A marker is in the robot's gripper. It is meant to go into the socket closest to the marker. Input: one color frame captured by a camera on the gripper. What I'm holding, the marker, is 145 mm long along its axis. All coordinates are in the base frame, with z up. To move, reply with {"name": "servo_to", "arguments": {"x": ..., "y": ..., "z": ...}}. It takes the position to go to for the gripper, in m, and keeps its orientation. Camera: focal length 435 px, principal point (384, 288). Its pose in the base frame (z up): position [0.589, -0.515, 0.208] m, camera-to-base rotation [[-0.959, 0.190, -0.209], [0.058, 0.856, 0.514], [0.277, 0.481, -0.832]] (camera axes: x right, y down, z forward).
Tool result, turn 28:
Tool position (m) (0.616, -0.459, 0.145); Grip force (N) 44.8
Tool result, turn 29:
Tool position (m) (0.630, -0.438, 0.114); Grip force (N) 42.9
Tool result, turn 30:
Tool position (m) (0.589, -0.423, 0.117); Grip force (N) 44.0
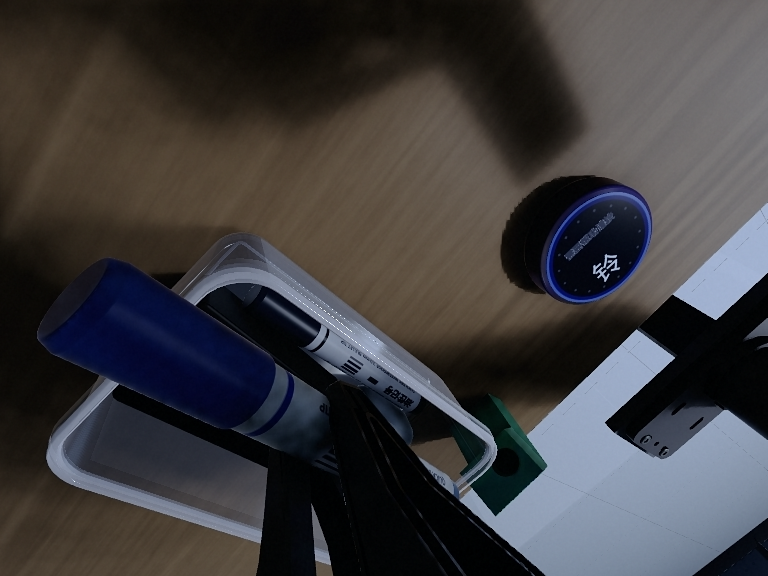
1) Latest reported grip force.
44.0 N
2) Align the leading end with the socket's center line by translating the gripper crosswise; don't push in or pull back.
{"name": "servo_to", "arguments": {"x": 0.586, "y": -0.425, "z": 0.118}}
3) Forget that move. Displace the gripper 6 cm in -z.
{"name": "servo_to", "arguments": {"x": 0.589, "y": -0.423, "z": 0.057}}
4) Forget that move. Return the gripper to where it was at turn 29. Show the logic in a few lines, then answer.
Now at (0.589, -0.423, 0.117)
Move by (0.041, -0.015, -0.003)
x: 0.589 + 0.041 = 0.630
y: -0.423 - 0.015 = -0.438
z: 0.117 - 0.003 = 0.114
Answer: {"name": "servo_to", "arguments": {"x": 0.630, "y": -0.438, "z": 0.114}}
